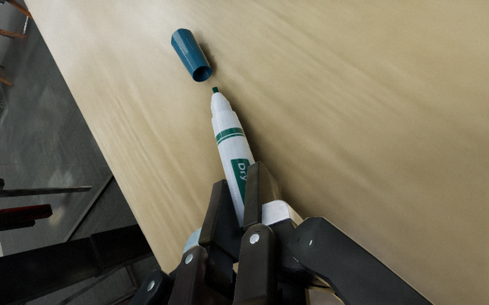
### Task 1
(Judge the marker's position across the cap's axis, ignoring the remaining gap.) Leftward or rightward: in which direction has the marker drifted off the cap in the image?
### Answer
Rightward

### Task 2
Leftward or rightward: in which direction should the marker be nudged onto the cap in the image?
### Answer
Leftward

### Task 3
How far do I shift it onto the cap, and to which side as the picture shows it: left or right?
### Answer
2.4 mm to the left

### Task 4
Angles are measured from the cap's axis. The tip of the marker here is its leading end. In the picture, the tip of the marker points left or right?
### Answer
right

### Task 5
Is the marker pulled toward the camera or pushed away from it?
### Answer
pushed

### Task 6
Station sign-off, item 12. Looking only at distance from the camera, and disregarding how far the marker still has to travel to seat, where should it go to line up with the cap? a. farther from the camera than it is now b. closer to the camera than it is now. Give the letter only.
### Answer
b

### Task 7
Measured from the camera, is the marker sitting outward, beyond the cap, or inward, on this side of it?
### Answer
Outward
